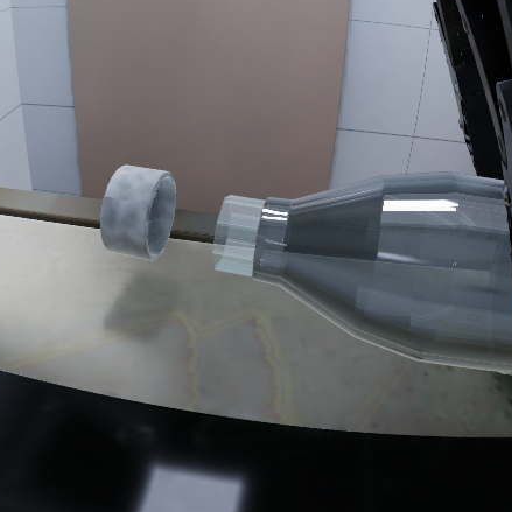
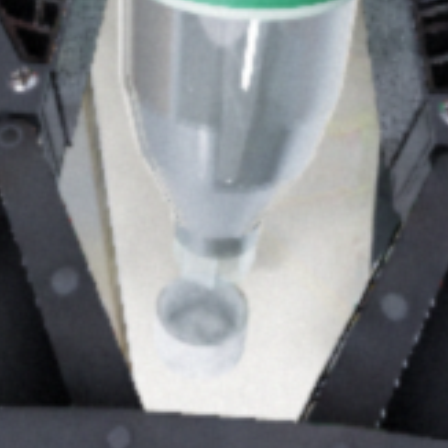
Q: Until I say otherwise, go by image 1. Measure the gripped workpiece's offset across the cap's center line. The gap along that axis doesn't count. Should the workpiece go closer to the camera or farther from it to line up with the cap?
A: Farther
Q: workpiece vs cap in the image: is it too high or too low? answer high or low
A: low
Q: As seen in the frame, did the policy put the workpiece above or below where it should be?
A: Below
